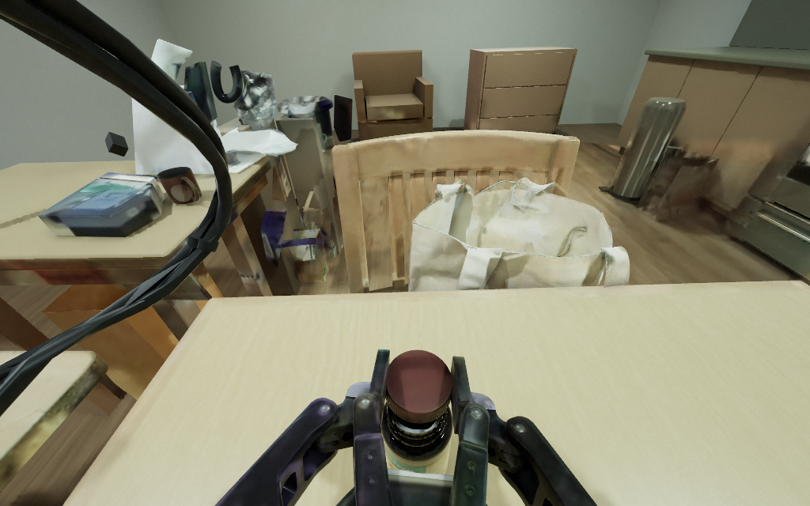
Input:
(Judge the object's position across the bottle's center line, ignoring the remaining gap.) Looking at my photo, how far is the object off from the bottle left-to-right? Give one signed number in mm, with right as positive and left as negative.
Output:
+1.0 mm
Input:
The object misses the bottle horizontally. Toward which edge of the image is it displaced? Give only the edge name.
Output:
right
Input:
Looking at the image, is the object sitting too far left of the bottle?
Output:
No
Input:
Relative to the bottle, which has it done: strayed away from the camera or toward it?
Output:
away
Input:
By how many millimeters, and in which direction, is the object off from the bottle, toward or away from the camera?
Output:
7.1 mm away from the camera
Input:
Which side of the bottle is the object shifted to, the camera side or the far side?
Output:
The far side, 7.1 mm.
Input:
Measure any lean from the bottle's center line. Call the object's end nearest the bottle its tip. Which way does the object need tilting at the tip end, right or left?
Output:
Right
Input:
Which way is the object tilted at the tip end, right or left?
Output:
Left
